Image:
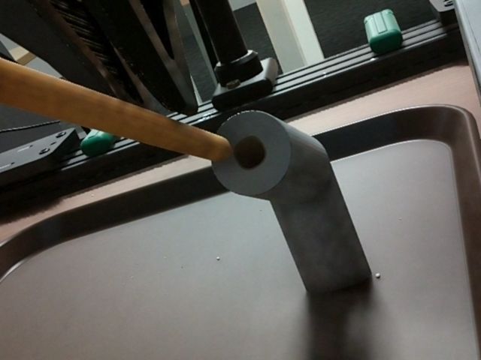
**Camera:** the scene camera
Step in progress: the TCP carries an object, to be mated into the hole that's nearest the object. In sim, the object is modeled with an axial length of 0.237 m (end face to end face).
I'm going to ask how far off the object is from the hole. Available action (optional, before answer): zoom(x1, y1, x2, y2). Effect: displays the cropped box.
zoom(180, 110, 290, 220)
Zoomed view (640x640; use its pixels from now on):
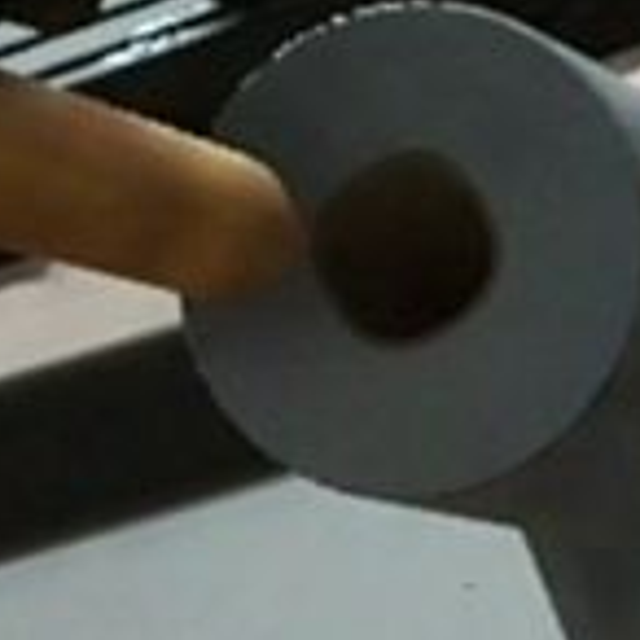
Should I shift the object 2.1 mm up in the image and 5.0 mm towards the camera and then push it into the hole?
Yes. It's already straight, so go ahead.
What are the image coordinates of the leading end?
(242, 234)
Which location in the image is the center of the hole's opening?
(406, 250)
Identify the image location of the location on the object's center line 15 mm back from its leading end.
(132, 200)
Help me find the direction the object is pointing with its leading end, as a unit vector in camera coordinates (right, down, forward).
[0.34, 0.08, 0.94]
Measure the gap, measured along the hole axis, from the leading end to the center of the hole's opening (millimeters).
10.6
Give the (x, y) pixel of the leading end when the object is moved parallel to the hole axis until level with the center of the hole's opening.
(312, 257)
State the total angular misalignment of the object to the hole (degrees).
0
